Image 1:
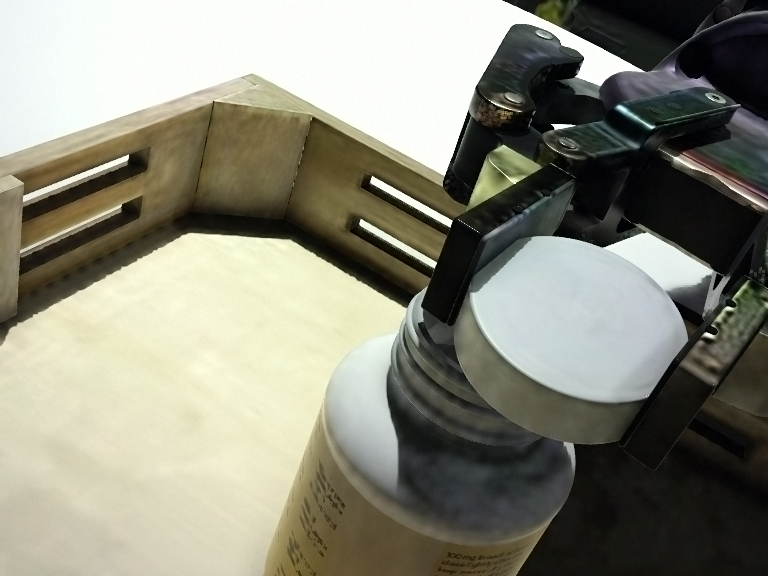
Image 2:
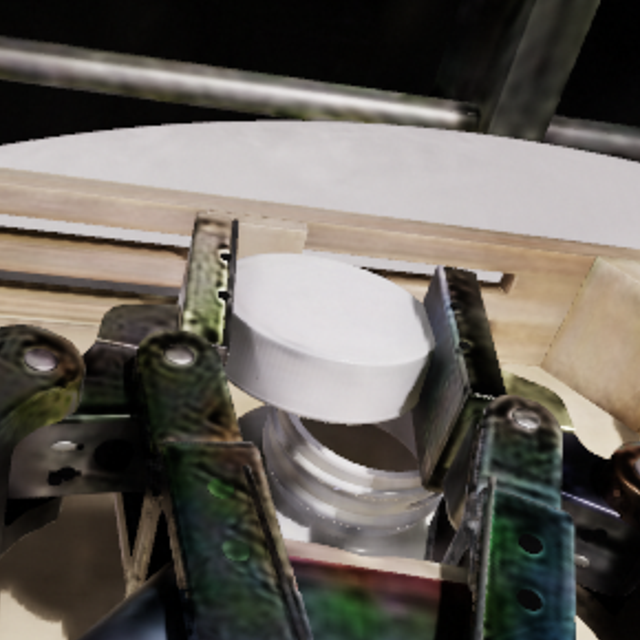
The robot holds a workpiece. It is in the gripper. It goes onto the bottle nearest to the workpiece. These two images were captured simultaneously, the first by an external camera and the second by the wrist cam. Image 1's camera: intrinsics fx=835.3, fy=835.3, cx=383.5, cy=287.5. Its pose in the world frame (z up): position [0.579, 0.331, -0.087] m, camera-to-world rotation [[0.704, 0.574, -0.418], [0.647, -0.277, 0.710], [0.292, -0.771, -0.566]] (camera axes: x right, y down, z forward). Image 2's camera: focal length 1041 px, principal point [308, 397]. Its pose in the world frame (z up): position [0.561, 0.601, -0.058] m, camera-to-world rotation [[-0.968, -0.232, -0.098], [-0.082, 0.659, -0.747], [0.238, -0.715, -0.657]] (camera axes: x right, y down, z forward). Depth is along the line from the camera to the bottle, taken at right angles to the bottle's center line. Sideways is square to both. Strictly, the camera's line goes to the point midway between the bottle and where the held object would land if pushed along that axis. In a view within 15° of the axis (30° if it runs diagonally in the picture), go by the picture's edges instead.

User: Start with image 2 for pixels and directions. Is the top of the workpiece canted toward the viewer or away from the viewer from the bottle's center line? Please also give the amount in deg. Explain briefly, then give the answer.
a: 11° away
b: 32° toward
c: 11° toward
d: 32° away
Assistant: If it were straight, the workpiece would be seen about 51° from end-on
It's seen about 62° from end-on
Its top leans 62 - 51 = 11° away from the viewer, so its bottom points toward the viewer
Final answer: a

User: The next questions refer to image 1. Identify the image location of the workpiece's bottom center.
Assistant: [558, 353]

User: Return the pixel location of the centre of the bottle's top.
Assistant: [497, 333]

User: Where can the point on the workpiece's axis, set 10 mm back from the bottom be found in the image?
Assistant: [576, 317]

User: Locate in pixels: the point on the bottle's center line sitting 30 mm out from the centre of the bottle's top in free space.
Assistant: [560, 207]

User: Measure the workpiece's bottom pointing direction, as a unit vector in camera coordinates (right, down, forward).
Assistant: [-0.17, 0.69, 0.70]

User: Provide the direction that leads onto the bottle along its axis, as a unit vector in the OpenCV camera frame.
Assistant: [-0.29, 0.77, 0.57]

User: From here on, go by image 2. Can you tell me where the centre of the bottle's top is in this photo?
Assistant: [374, 406]

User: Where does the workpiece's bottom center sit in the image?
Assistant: [313, 361]

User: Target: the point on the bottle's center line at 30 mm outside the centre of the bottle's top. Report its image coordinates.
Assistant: [426, 275]

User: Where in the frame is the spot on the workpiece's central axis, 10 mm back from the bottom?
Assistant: [327, 311]

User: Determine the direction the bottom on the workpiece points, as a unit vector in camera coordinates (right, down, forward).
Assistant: [-0.24, 0.83, 0.50]

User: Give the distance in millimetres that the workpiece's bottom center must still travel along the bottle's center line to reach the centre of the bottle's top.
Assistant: 5.9 mm

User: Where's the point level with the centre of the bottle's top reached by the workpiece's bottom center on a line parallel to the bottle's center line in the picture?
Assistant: [306, 385]

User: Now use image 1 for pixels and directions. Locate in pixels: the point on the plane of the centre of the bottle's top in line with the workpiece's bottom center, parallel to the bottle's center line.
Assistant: [546, 376]

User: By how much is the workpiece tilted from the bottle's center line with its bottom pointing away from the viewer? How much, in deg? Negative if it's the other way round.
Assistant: +11

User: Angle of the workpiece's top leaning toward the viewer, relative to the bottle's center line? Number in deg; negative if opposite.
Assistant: +11
